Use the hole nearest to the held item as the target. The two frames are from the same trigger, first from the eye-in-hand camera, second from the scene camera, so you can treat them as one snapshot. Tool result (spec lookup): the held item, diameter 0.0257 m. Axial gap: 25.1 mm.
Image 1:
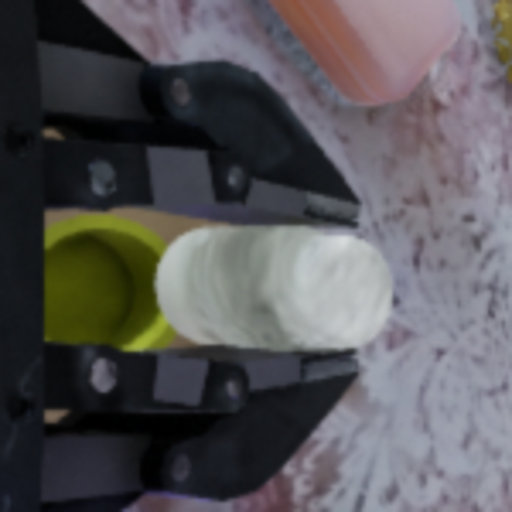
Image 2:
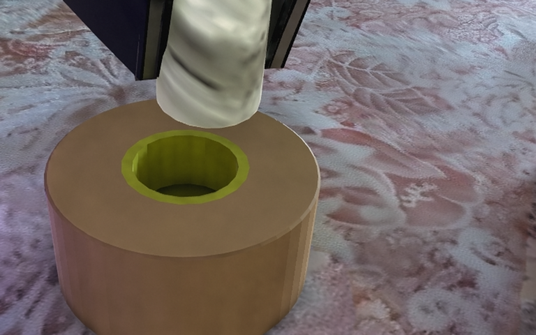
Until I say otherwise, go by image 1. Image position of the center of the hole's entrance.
[106, 294]

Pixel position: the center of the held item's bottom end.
[212, 286]

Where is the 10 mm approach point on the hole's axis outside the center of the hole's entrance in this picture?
[129, 296]

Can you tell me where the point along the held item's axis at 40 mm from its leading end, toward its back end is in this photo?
[339, 292]

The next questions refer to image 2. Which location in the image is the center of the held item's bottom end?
[208, 102]

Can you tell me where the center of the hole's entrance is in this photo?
[185, 164]

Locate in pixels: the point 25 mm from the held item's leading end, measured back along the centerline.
[213, 8]

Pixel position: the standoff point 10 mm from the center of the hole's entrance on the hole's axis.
[186, 134]

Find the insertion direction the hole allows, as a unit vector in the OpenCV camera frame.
[-0.08, 0.81, 0.58]

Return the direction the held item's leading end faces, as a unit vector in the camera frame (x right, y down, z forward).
[-0.10, 0.79, 0.61]

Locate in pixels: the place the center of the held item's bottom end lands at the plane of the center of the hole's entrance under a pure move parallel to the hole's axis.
[206, 181]

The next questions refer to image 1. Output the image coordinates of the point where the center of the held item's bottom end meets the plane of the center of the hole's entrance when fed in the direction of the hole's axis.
[150, 282]

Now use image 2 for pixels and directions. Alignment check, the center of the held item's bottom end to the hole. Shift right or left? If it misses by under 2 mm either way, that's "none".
Left

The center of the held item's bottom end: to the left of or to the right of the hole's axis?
Right

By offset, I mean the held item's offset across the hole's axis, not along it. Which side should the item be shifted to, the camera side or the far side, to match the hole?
The far side, 8.1 mm.

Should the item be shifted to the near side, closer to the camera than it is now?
No
